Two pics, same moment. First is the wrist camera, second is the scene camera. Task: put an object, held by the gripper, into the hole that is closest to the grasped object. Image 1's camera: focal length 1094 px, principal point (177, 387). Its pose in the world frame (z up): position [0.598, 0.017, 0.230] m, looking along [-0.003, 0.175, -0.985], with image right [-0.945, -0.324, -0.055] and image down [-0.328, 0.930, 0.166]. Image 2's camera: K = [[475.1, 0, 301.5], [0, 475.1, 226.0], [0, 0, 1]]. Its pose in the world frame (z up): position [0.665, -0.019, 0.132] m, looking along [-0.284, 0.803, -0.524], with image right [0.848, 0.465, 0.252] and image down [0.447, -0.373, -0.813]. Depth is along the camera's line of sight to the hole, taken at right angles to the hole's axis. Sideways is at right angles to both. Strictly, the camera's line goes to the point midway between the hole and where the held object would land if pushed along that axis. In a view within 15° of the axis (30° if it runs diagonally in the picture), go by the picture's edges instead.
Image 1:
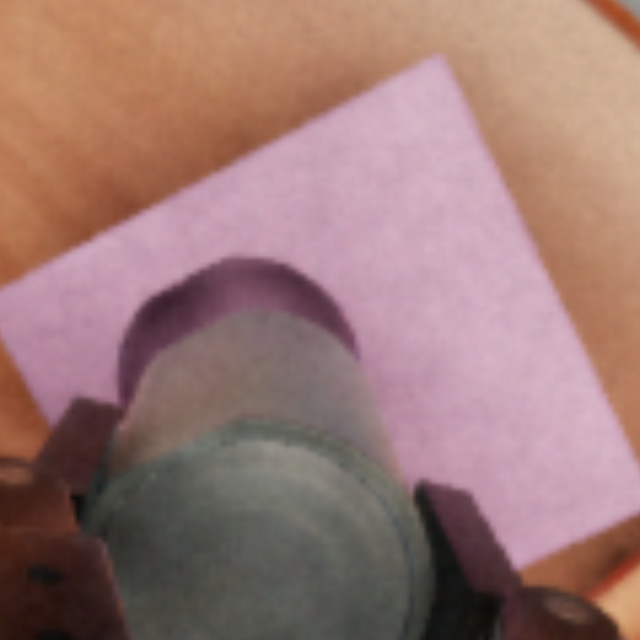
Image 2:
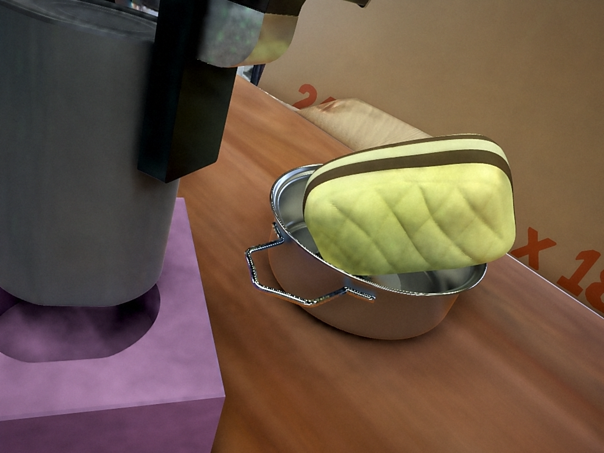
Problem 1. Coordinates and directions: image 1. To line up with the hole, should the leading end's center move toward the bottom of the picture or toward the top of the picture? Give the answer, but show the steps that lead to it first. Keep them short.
Leading end at (253, 428), hole at (238, 379)
Gap along the axis ≈ 6.9 mm
Pushed straight in, it lands at (253, 420)
Its miss has a component of 41.3 px toward the bottom of the picture
Scale that way ≈ 5.48 px/mm
Offset = 41.3 / 5.48 = 7.5 mm
Final answer: up
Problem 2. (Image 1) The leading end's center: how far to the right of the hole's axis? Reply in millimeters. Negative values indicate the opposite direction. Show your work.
Leading end at (253, 428), hole at (238, 379)
Gap along the axis ≈ 6.9 mm
Pushed straight in, it lands at (253, 420)
Its miss has a component of 15.3 px to the right
Scale that way ≈ 5.57 px/mm
Offset = 15.3 / 5.57 = 2.7 mm
Final answer: 2.7
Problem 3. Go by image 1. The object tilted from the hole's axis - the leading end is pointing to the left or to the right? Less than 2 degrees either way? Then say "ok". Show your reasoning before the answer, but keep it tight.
Leading end at (253, 428)
50 mm back along its center line: (252, 546)
If it were straight, that would be at (259, 507)
The difference has a component of 6.5 px to the left
At about 7.73 px/mm, that's 6.5 / 7.73 = 0.8 mm
Its back end leans asin(0.8 / 50) = 1° that way, so its leading end points to the right
Final answer: ok
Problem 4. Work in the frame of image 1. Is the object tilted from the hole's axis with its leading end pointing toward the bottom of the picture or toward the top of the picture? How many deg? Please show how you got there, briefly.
Leading end at (253, 428)
50 mm back along its center line: (252, 546)
If it were straight, that would be at (259, 507)
The difference has a component of 39.8 px toward the bottom of the picture
At about 7.44 px/mm, that's 39.8 / 7.44 = 5.3 mm
Its back end leans asin(5.3 / 50) = 6° that way, so its leading end points toward the top of the picture
Final answer: 6 degrees up
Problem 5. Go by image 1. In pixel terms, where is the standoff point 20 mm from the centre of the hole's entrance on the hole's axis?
(238, 398)
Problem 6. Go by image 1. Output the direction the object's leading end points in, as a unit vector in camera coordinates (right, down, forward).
[0.07, -0.27, 0.96]
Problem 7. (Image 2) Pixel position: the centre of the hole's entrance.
(74, 299)
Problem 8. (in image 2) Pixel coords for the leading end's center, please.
(80, 260)
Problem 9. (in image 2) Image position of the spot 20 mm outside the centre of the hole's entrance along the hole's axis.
(74, 238)
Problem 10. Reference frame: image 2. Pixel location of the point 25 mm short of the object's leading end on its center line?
(89, 176)
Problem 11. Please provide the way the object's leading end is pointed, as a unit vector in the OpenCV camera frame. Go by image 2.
[-0.28, 0.86, 0.43]
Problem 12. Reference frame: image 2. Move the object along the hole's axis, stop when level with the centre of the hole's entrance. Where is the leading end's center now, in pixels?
(80, 279)
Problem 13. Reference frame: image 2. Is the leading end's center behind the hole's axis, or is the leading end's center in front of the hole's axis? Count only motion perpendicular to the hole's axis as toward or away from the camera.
behind
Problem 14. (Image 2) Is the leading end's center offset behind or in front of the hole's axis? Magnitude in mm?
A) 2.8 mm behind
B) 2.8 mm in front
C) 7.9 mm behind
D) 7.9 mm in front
C
